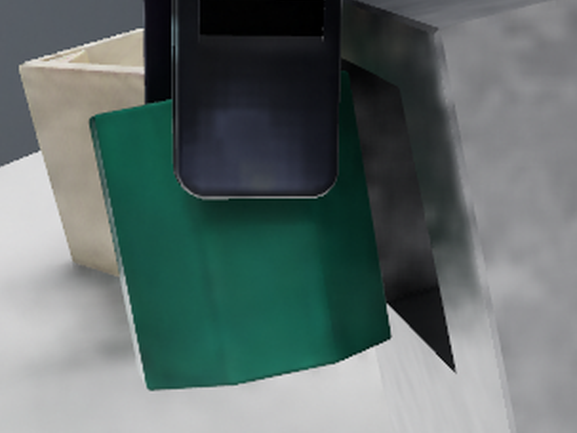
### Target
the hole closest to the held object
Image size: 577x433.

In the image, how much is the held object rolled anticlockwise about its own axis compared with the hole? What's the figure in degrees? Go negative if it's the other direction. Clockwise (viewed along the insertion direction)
11
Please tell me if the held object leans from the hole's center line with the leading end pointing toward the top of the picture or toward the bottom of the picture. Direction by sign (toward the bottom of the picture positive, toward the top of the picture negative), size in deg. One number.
5
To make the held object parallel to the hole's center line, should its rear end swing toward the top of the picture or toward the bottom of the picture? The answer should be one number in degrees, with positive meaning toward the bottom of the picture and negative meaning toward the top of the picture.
5
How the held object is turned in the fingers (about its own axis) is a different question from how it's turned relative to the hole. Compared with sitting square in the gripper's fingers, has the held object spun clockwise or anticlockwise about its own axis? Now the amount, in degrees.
Anticlockwise, 6°
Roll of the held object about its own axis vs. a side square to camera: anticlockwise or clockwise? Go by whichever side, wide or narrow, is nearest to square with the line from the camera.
Clockwise
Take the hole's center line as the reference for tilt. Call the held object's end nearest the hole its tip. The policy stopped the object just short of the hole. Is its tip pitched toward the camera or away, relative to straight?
Its tip is pitched away from the camera.
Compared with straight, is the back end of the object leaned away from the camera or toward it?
Toward the camera
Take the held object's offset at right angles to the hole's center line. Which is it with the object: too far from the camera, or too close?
Too far from the camera, 9.0 mm.
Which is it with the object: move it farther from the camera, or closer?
Move it closer to the camera, 9.0 mm.
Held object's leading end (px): [359, 204]
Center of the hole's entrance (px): [390, 205]
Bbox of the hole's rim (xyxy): [331, 52, 457, 375]
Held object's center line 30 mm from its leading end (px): [164, 239]
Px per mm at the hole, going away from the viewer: 1.5
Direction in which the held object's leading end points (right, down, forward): [0.96, -0.18, 0.21]
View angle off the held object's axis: 77°
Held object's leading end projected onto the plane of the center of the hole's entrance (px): [376, 200]
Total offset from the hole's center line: 9.1 mm
